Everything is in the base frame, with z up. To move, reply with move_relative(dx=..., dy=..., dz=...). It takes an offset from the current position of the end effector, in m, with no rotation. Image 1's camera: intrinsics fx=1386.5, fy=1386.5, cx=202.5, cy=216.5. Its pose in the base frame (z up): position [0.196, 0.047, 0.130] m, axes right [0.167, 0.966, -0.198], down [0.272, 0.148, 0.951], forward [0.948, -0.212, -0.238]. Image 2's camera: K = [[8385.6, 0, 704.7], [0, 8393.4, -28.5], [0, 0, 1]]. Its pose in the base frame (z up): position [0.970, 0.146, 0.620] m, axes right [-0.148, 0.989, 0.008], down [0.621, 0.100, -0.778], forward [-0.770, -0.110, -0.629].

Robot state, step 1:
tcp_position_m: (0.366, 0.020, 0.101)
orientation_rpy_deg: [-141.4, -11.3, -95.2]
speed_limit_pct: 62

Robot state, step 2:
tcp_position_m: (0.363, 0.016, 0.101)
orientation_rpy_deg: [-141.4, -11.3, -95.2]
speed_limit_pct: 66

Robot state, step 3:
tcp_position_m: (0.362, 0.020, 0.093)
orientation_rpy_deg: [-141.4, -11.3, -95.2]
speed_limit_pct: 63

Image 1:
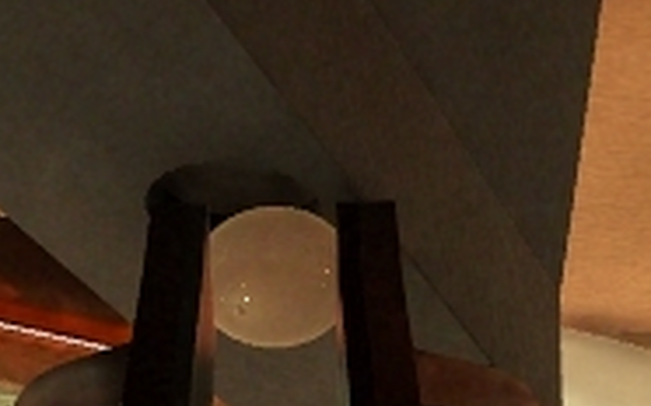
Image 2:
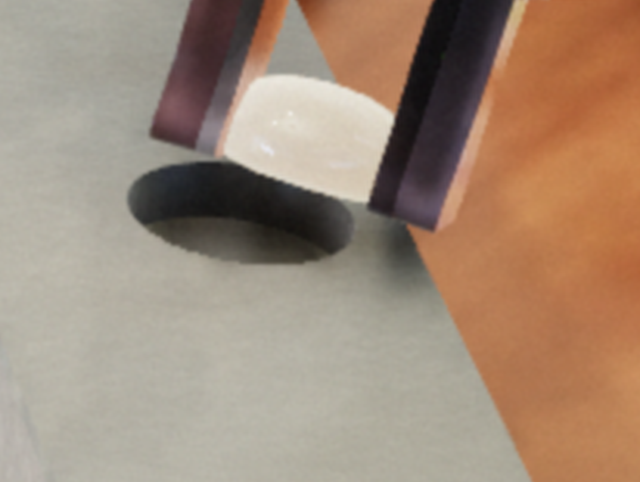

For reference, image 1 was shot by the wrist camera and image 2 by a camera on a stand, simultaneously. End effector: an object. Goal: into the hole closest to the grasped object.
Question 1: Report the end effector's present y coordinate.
0.020
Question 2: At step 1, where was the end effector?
(0.366, 0.020, 0.101)
